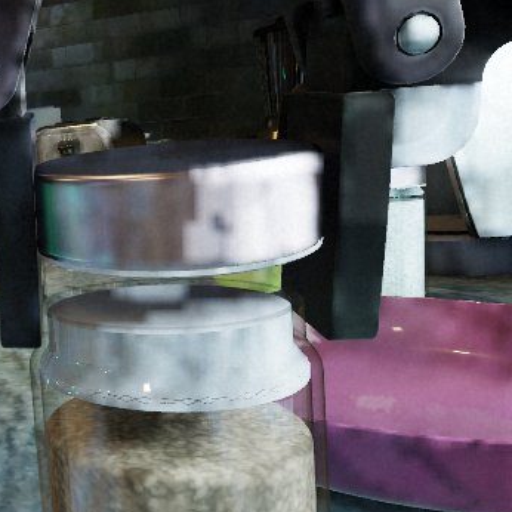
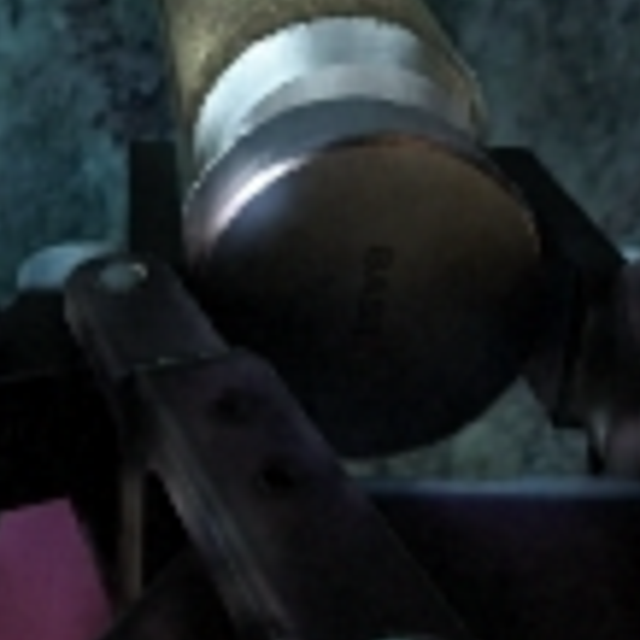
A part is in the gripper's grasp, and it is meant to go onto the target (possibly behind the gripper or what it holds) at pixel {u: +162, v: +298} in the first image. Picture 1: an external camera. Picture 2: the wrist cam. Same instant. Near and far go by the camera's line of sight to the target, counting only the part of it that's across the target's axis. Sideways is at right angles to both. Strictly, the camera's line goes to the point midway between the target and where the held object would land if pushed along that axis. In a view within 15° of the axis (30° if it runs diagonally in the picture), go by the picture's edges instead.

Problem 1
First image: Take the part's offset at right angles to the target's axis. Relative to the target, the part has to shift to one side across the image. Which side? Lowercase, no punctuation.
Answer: left

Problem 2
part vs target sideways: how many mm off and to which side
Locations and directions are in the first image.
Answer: 1 mm, right

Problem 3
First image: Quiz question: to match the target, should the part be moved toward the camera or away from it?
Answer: Toward it

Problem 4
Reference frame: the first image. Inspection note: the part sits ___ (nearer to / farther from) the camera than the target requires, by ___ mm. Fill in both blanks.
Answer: Farther from, 5 mm

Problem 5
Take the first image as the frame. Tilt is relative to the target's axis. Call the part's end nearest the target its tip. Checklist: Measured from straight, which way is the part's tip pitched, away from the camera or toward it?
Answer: The tip is pitched 7° away from the camera.

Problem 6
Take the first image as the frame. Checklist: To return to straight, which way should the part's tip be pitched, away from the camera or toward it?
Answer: The tip should be pitched 7° toward the camera.
